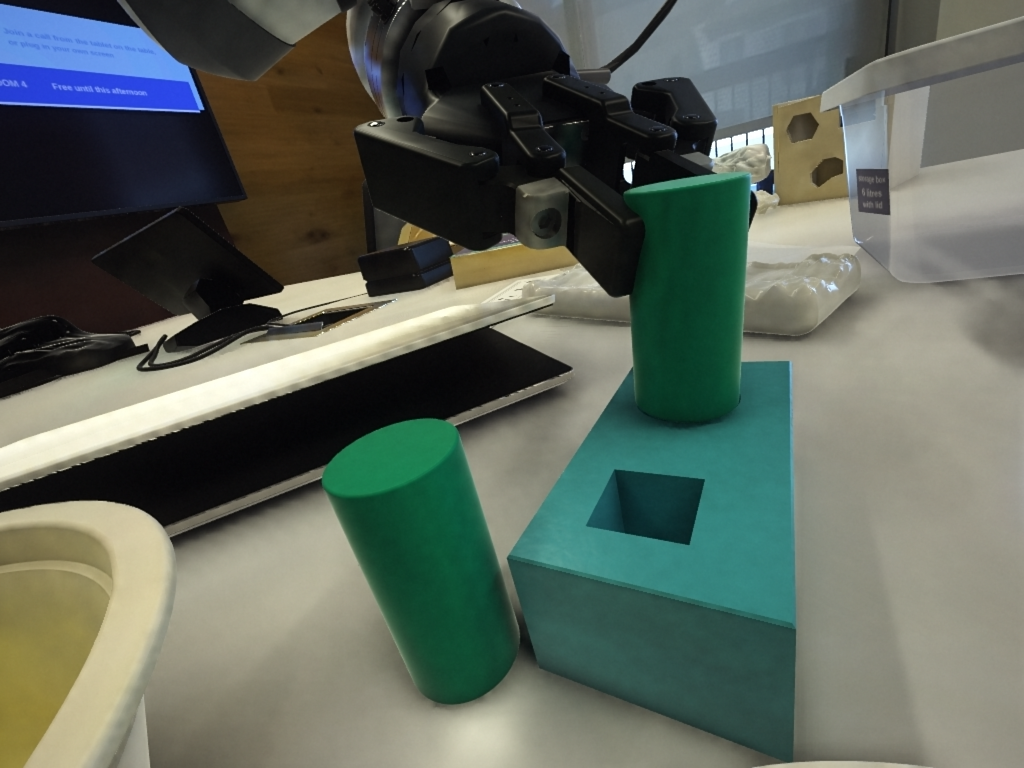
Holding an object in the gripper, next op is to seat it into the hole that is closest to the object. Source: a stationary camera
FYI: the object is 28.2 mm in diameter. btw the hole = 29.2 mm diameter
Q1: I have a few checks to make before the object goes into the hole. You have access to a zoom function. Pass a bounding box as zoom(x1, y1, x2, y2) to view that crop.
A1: zoom(530, 100, 890, 460)
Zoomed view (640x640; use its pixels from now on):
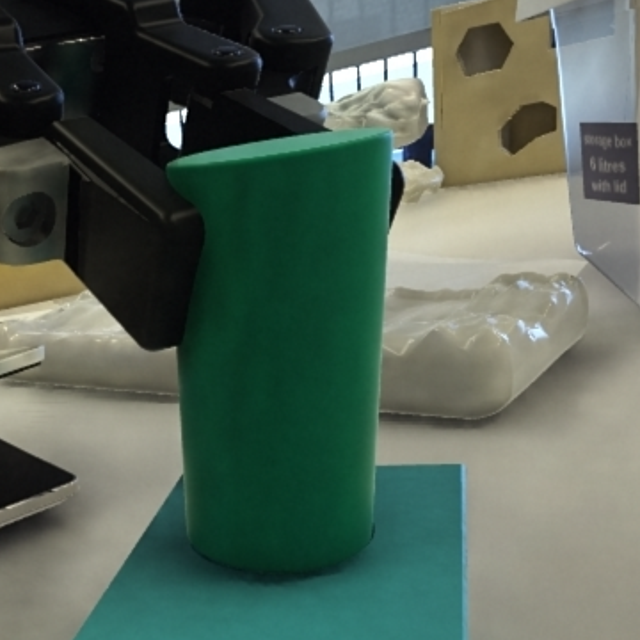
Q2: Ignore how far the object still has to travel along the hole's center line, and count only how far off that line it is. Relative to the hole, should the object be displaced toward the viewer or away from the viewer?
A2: Away from the viewer
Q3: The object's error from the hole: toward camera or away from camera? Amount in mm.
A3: Toward camera, 3 mm.
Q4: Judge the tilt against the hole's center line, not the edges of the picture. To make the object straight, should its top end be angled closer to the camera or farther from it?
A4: It should be angled farther from the camera.
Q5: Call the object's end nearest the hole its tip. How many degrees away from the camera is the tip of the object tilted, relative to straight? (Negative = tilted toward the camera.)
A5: 2°
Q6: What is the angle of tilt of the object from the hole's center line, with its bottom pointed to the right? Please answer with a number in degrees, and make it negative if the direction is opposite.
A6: -4
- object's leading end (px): (275, 529)
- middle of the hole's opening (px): (277, 530)
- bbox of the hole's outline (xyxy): [188, 493, 374, 573]
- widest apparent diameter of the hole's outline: 186 px
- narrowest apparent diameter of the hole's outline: 79 px
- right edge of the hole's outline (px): (374, 523)
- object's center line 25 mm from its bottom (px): (275, 384)
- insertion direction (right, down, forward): [0.22, 0.90, 0.37]
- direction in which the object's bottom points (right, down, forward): [0.16, 0.89, 0.42]
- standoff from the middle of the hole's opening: 2 mm
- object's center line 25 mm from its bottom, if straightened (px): (263, 384)
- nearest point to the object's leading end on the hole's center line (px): (277, 521)
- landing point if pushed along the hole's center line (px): (276, 538)
